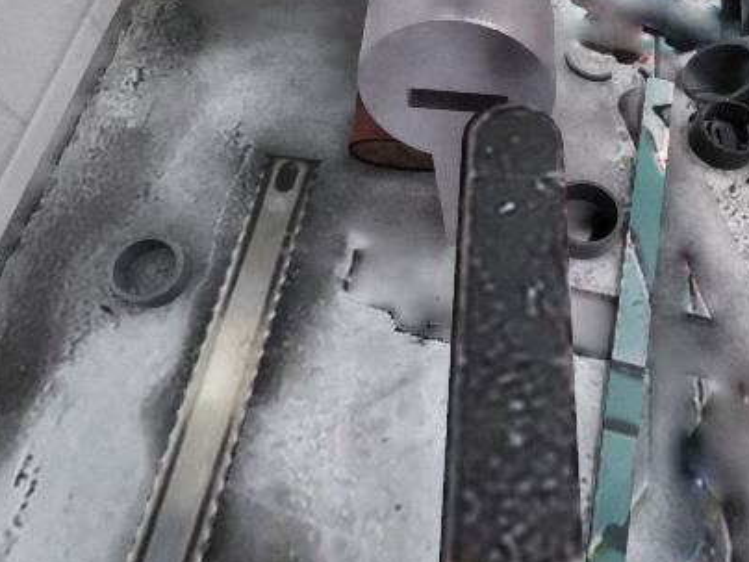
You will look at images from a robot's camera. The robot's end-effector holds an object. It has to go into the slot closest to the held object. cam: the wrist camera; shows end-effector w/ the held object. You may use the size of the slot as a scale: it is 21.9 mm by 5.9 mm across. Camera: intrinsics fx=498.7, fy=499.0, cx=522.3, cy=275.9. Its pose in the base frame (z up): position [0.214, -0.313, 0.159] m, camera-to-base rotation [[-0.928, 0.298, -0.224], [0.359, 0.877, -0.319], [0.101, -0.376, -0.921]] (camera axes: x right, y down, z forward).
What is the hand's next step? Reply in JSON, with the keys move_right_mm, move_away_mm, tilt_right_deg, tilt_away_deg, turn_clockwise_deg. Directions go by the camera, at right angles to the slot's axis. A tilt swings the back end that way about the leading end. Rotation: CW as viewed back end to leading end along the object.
{"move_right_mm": -11.3, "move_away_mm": 4.1, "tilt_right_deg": 0, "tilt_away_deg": 2, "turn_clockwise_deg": 3}

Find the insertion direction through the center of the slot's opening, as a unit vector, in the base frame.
[-0.36, -0.93, 0.00]

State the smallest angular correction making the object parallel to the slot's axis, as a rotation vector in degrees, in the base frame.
[-1, 1, 0]

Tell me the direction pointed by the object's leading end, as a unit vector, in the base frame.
[-0.36, -0.93, -0.03]

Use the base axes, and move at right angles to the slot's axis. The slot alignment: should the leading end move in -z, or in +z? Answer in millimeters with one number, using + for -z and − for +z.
+4.2
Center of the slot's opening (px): (458, 101)
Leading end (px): (512, 106)
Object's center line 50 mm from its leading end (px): (511, 342)
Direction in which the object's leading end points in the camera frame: [-0.01, -0.92, 0.40]

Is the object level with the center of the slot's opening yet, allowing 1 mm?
No
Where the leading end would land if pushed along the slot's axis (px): (512, 91)
